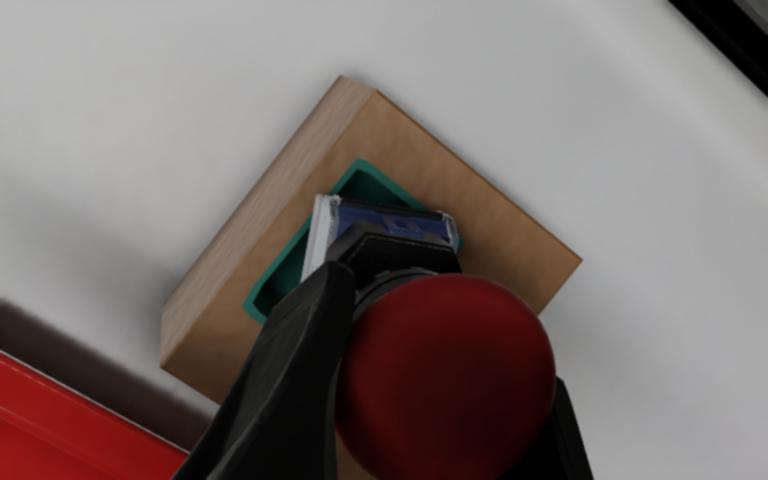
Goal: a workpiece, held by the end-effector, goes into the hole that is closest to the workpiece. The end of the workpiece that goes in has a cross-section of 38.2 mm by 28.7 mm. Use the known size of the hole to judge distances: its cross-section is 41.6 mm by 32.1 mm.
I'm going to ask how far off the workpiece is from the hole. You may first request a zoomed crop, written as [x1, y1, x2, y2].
[160, 100, 530, 470]
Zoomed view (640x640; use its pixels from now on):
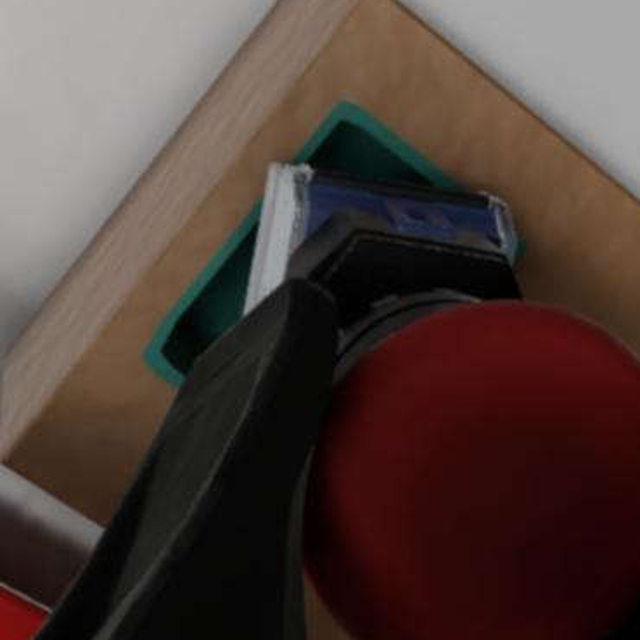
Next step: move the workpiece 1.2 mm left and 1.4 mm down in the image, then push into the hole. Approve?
Not yet. Roll the workpiece 28° clockwise, as seen from its rear end. Then make that move, and guide it straight in.
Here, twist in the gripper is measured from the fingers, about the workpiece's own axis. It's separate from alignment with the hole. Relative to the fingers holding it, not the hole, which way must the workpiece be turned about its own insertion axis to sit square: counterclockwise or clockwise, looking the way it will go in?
Clockwise
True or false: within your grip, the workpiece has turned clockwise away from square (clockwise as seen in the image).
False
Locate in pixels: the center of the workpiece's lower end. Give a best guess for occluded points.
x=349, y=294
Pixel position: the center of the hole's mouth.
x=337, y=300
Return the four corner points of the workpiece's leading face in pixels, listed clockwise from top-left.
x=270, y=160, x=470, y=191, x=423, y=419, x=227, y=397
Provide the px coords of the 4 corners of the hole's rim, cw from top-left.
x=341, y=111, x=515, y=248, x=333, y=477, x=151, y=353
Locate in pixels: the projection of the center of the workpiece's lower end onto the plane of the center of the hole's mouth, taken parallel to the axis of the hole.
x=346, y=289
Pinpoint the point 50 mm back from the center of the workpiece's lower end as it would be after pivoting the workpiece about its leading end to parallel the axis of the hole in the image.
x=442, y=424
